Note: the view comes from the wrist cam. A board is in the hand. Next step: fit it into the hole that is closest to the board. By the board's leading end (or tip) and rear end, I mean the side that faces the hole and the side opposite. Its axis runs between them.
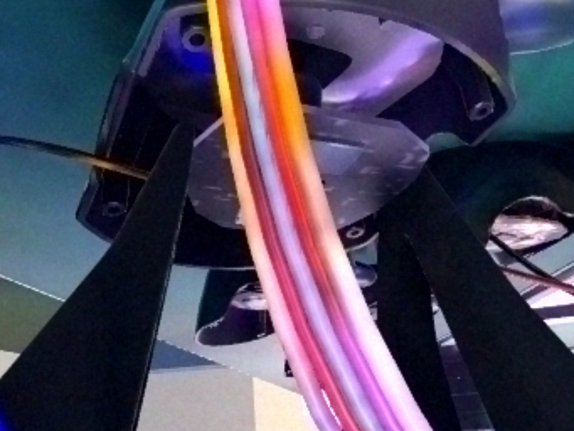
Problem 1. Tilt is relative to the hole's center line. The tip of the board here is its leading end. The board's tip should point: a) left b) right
a
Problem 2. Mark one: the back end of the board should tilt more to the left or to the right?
right
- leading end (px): (295, 83)
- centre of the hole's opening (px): (294, 71)
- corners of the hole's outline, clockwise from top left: (276, 33), (360, 57), (310, 101), (232, 84)
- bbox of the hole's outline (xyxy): [232, 33, 360, 101]
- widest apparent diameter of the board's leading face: 54 px
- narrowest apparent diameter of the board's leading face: 28 px
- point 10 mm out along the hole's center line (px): (298, 110)
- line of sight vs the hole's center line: 57 deg
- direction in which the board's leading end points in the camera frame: [0.06, -0.87, 0.49]
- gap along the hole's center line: 3.2 mm
